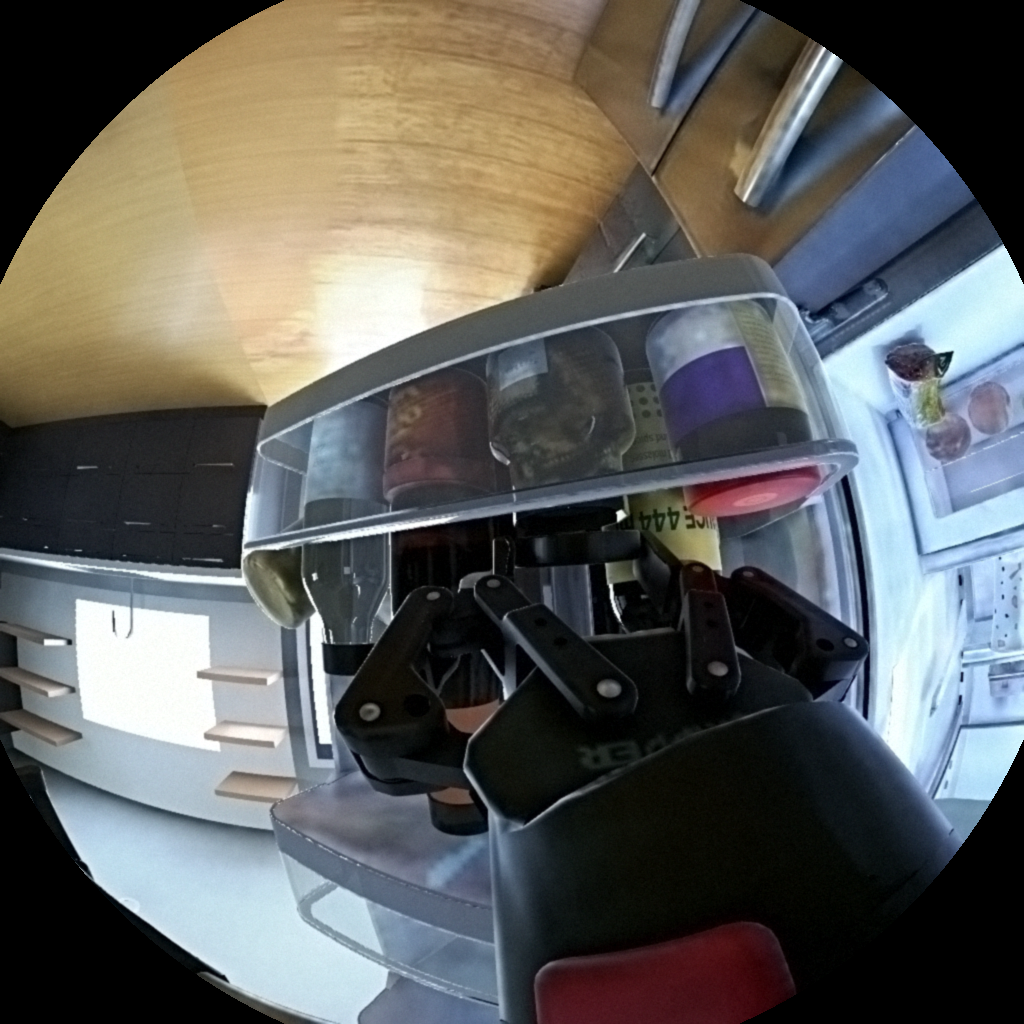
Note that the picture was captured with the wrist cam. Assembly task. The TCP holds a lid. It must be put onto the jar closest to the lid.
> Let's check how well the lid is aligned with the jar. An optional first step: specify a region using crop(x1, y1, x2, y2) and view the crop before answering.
crop(440, 410, 660, 630)
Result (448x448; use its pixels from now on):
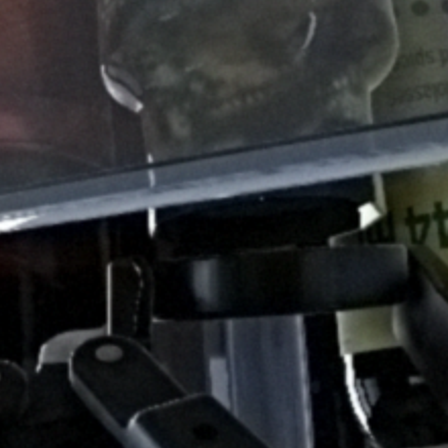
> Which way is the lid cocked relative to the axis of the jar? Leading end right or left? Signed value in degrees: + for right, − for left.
1
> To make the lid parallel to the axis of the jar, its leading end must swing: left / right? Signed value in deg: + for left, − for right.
1
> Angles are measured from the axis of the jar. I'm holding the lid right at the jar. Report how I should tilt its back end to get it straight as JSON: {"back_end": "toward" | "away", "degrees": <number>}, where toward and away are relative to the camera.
{"back_end": "toward", "degrees": 8}
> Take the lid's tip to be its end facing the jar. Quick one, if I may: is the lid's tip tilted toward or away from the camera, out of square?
Toward
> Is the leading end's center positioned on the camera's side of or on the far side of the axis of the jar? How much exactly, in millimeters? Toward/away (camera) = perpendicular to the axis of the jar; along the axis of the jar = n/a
camera's side, 2.3 mm
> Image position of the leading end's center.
(270, 256)
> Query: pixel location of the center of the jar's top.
(268, 228)
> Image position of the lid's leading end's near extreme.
(269, 250)
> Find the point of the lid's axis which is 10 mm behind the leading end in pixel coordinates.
(273, 303)
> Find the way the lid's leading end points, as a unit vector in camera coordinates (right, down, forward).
[-0.06, -0.99, 0.11]
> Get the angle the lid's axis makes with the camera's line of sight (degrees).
88°
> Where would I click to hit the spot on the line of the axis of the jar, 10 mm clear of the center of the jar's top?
(271, 273)
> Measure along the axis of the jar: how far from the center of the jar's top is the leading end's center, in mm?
6.8 mm
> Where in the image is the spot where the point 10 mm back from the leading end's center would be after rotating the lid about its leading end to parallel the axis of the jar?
(273, 302)
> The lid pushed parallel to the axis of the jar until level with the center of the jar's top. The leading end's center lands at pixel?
(267, 226)
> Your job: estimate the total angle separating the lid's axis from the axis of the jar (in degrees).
8°
